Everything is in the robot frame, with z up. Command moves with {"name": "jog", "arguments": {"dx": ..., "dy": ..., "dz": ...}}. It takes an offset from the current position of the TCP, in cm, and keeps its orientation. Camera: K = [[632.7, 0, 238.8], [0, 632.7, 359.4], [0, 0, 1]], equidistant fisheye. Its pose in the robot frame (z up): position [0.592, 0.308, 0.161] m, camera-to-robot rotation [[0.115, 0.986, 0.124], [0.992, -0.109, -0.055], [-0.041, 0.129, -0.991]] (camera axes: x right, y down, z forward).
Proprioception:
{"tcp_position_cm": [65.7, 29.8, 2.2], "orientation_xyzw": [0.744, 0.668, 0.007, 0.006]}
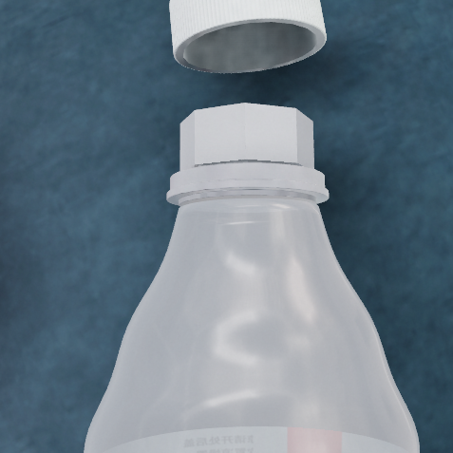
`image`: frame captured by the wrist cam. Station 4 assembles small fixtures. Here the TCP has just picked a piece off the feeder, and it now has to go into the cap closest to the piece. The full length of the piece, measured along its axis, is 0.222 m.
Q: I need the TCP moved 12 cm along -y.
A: {"name": "jog", "arguments": {"dx": 0.0, "dy": -12.0, "dz": 0.0}}
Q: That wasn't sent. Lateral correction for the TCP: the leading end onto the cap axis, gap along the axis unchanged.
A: {"name": "jog", "arguments": {"dx": 0.0, "dy": 0.3, "dz": -0.2}}
